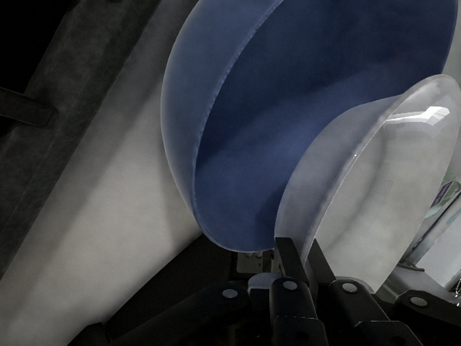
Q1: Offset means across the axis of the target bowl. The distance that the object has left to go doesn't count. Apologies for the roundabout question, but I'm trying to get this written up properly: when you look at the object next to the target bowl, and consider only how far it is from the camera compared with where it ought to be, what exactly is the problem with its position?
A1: It's too far from the camera
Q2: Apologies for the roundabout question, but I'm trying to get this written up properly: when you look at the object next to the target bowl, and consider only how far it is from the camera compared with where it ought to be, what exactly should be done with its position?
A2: Move it closer to the camera
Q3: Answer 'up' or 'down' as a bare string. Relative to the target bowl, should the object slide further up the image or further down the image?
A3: up
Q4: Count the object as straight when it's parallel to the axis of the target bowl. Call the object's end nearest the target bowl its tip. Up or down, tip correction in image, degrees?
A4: Up 10°
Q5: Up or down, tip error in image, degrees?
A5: Down 10°
